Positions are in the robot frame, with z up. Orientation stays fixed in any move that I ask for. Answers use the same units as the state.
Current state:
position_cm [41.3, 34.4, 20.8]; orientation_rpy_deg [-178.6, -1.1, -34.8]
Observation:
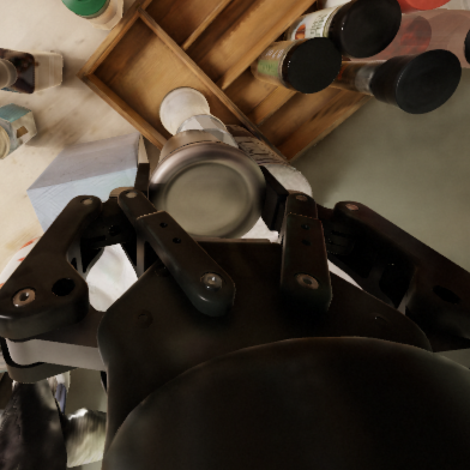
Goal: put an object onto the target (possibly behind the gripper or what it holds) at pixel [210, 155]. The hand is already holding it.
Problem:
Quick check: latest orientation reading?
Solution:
[-178.6, -1.1, -34.8]
